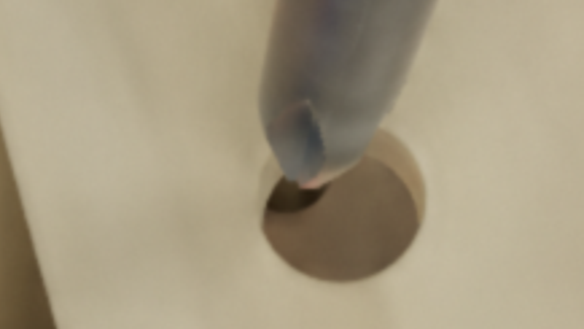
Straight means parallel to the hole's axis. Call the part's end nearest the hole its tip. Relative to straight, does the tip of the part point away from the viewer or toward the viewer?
toward

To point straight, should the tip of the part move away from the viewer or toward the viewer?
away

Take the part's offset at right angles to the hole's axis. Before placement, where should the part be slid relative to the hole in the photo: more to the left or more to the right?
It should be slid more to the right.

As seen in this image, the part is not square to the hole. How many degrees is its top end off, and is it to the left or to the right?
9 degrees, to the right

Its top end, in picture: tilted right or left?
right
